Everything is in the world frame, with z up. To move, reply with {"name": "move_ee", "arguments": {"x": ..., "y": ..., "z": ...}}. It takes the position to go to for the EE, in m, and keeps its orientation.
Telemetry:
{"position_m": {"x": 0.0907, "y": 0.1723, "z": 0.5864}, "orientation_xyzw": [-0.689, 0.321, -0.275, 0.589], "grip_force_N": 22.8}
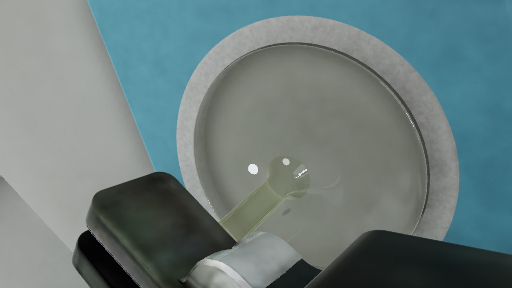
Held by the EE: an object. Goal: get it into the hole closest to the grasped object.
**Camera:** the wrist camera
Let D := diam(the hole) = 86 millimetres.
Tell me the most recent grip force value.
22.8 N

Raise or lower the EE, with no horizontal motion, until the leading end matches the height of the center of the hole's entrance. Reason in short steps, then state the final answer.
Now at {"x": 0.0907, "y": 0.1723, "z": 0.5864}
Move by {"x": 0.0000, "y": 0.0000, "z": -0.0023}
x: 0.0907 + 0.0000 = 0.0907
y: 0.1723 + 0.0000 = 0.1723
z: 0.5864 - 0.0023 = 0.5841
Final answer: {"name": "move_ee", "arguments": {"x": 0.0907, "y": 0.1723, "z": 0.5841}}
